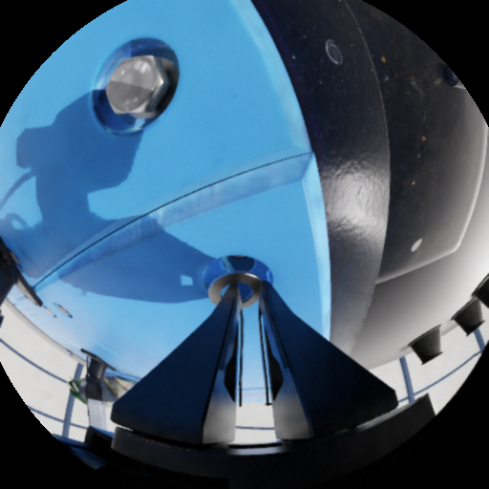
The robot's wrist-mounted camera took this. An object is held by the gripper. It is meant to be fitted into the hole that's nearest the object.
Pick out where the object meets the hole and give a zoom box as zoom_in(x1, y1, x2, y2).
zoom_in(170, 220, 300, 350)
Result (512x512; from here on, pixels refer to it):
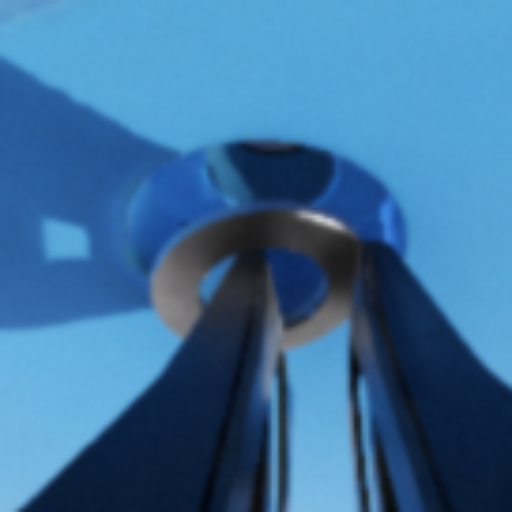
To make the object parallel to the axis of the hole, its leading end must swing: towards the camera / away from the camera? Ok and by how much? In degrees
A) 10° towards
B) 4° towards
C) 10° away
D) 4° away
B
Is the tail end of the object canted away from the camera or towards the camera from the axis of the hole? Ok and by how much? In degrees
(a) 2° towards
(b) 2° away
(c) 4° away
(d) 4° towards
d
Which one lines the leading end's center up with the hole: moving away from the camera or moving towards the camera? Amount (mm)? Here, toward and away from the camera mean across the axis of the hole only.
Away, 0.4 mm
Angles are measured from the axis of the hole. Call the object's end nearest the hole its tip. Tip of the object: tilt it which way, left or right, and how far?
9° to the right
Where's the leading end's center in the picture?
(261, 278)
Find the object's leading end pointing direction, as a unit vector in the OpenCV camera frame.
[-0.15, -0.57, 0.81]
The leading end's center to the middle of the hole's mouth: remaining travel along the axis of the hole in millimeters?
6.5 mm
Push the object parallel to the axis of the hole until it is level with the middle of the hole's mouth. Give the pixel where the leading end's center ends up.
(263, 243)
